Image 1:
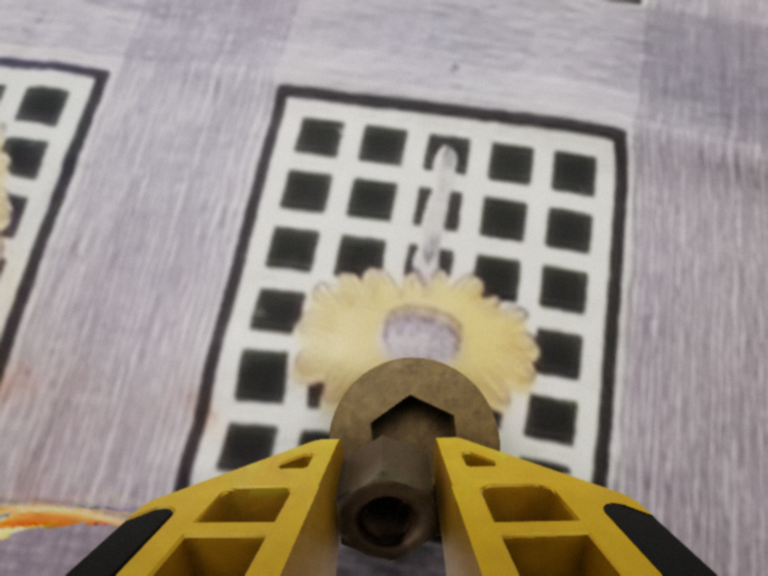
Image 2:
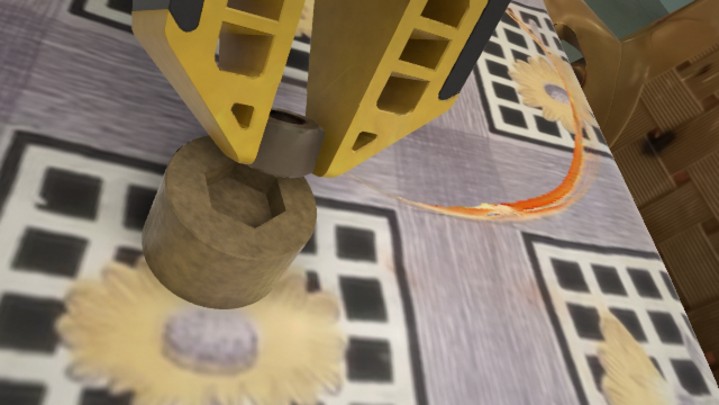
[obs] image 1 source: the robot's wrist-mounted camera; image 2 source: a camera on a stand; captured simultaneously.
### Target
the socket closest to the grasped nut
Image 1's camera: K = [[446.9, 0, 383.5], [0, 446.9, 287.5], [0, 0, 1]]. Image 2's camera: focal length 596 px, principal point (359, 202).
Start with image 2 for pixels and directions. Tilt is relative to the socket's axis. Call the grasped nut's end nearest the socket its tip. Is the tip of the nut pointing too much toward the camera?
Yes

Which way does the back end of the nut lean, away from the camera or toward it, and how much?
Away from the camera, 25 degrees.

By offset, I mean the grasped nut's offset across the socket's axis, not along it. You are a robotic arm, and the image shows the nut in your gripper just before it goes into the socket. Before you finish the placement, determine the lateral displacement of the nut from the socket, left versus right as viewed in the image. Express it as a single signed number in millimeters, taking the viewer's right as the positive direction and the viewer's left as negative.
+3 mm

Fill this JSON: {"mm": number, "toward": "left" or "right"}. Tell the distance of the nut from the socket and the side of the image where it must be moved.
{"mm": 3, "toward": "left"}

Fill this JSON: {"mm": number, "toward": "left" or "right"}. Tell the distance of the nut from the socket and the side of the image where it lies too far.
{"mm": 3, "toward": "right"}

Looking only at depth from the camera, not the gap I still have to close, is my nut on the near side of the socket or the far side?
It's on the far side.

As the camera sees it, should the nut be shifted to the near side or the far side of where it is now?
the near side

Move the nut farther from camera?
No

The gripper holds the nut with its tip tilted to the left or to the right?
The tip is tilted to the right.

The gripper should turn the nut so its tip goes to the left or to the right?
So the tip goes to the left.

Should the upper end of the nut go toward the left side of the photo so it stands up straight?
No
